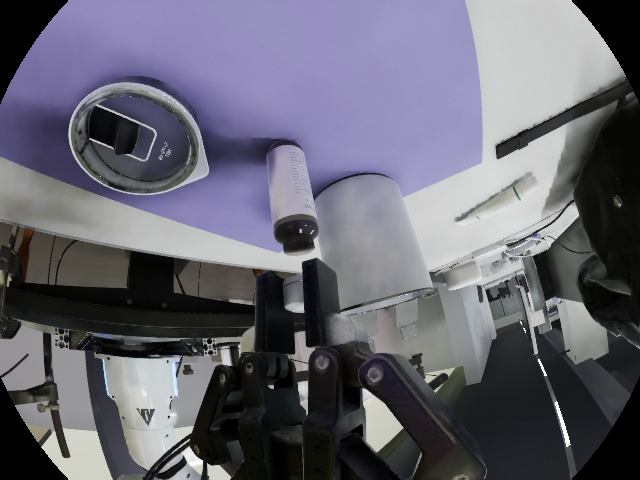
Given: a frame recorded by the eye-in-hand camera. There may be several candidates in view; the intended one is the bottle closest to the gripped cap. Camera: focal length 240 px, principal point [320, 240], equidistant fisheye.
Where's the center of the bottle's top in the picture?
[299, 250]
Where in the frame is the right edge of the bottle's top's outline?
[315, 247]
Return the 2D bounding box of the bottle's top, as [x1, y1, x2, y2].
[283, 243, 314, 256]
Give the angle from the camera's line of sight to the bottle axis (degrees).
69°
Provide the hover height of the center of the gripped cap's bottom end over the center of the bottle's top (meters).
0.0156 m
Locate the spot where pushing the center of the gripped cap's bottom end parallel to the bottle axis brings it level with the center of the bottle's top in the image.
[299, 253]
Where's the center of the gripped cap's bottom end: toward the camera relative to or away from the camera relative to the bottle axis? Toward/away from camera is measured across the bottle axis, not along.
Away
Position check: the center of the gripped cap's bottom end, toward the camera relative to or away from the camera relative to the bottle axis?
Away
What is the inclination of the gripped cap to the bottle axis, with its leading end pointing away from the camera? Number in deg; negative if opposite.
+9
